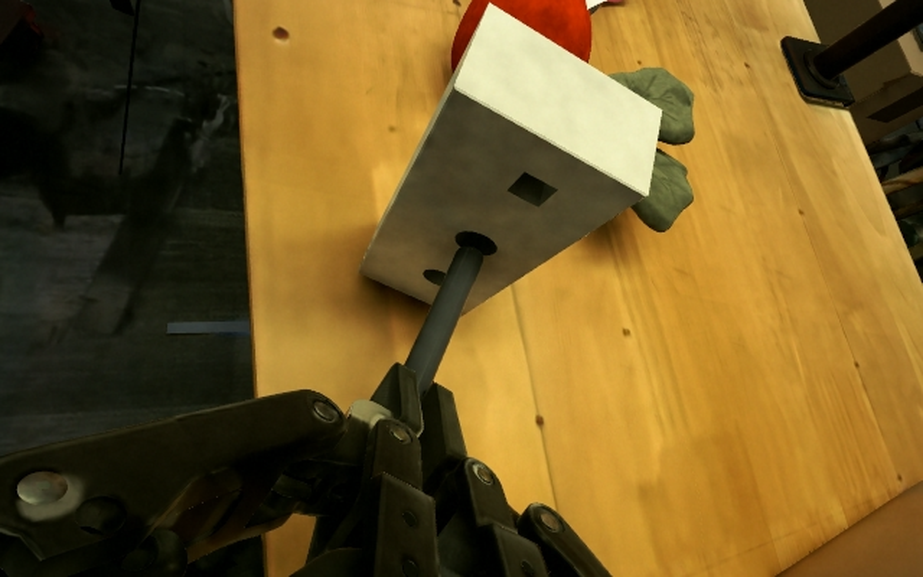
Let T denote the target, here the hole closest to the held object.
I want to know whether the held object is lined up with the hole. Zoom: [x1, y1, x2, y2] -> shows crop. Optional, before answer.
[390, 200, 540, 350]
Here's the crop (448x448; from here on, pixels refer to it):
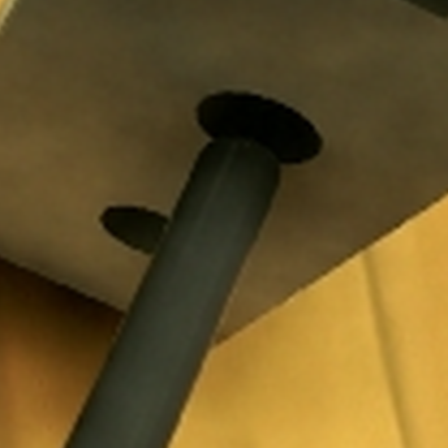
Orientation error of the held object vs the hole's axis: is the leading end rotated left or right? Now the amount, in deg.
4° right
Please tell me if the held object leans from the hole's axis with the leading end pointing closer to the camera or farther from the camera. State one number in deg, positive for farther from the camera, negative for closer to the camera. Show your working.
If it were straight, the held object would be seen about 62° from end-on
It's seen about 56° from end-on
Its rear end leans 62 - 56 = 6° closer to the camera, so its leading end points farther from the camera
=> +6
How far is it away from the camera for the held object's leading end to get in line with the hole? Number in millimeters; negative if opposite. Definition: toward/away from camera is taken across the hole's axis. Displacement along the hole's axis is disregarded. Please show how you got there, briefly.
Leading end at (246, 155), hole at (258, 129)
Gap along the axis ≈ 2.5 mm
Pushed straight in, it lands at (251, 140)
Its miss has a component of 12.3 px farther from the camera
Scale that way ≈ 3.7 px/mm
Offset = 12.3 / 3.7 = 3.3 mm
=> -3.3
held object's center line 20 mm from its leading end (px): (193, 277)
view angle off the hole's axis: 61°
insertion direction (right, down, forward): [0.29, -0.87, 0.40]
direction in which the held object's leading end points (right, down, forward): [0.34, -0.80, 0.49]
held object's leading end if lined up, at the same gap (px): (253, 145)
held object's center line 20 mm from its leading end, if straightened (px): (202, 287)
